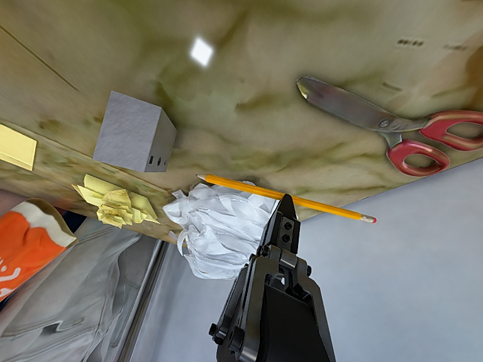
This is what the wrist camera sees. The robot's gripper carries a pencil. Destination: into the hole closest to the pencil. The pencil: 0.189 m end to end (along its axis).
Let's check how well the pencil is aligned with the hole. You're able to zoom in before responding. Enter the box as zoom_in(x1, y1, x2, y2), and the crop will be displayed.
zoom_in(130, 130, 230, 230)
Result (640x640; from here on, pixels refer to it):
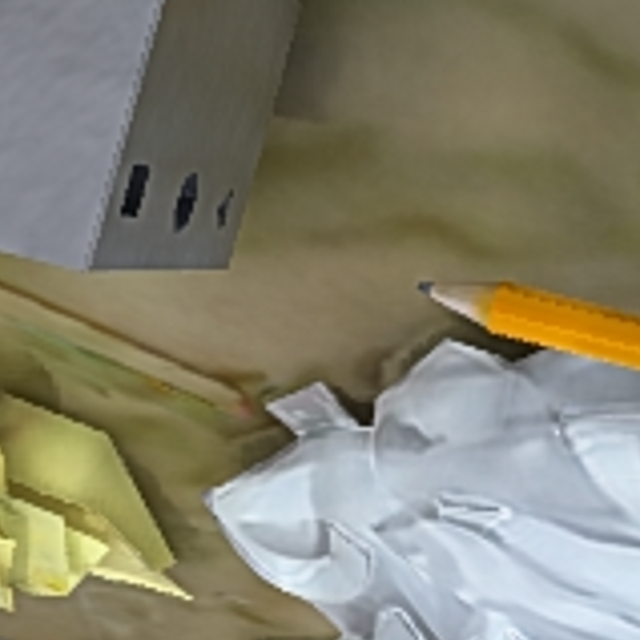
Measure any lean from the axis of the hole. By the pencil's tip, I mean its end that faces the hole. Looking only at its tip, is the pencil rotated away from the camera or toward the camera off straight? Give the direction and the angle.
Away from the camera, 7°
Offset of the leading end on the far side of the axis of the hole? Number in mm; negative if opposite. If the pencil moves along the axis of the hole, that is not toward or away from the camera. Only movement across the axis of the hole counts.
-0.4
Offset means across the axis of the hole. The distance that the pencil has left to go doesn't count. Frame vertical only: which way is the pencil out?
Toward the bottom
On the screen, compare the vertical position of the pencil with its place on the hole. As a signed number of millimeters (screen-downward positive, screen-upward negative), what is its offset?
+2.9 mm
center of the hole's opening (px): x=186, y=202
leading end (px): x=418, y=285
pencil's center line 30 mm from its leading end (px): x=619, y=337
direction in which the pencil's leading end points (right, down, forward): [-0.96, -0.25, -0.10]
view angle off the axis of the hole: 76 deg
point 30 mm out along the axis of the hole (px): x=404, y=261
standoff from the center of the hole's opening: 32.8 mm
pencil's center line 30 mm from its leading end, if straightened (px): x=616, y=338
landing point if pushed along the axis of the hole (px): x=179, y=222
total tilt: 8 deg
